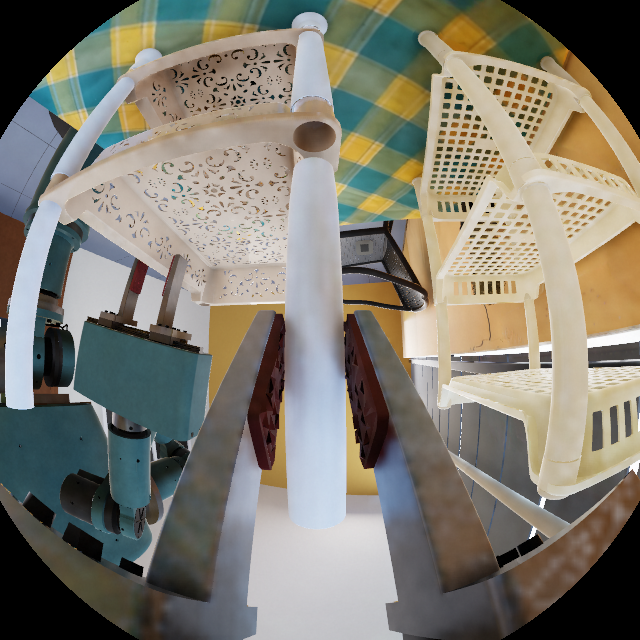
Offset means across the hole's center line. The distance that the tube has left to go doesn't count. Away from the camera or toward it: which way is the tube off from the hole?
away
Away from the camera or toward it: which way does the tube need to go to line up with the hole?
toward
